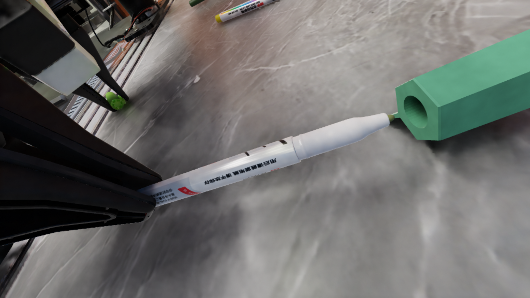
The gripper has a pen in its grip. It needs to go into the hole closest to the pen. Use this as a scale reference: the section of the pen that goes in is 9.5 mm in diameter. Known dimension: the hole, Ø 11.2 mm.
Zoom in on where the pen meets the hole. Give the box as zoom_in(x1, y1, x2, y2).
zoom_in(250, 30, 450, 230)
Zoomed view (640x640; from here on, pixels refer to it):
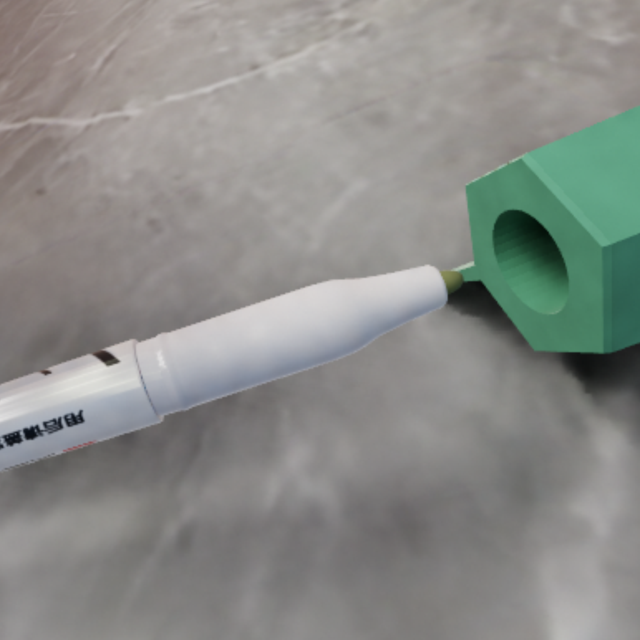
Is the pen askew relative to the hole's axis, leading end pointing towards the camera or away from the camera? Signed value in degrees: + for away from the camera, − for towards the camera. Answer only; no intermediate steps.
-6.3
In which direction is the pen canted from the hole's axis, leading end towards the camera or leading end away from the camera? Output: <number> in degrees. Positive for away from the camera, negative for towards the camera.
-6.3
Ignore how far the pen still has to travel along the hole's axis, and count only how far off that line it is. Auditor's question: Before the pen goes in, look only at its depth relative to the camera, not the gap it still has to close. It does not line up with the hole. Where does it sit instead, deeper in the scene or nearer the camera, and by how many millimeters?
Nearer the camera, 2.5 mm
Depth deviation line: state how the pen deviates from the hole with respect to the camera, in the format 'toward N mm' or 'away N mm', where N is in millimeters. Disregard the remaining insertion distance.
toward 2.5 mm
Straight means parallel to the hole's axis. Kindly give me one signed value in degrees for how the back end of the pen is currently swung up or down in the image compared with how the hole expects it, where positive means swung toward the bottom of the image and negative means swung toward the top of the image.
-4.1°
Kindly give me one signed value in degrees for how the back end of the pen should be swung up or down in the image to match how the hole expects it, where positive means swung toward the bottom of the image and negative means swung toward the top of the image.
+4.1°
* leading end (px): [463, 276]
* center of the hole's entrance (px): [528, 262]
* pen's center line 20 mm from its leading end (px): [259, 343]
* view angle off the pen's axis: 74.0°
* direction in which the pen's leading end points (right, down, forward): [0.91, -0.31, -0.29]
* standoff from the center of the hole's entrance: 6.9 mm
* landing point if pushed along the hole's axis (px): [536, 247]
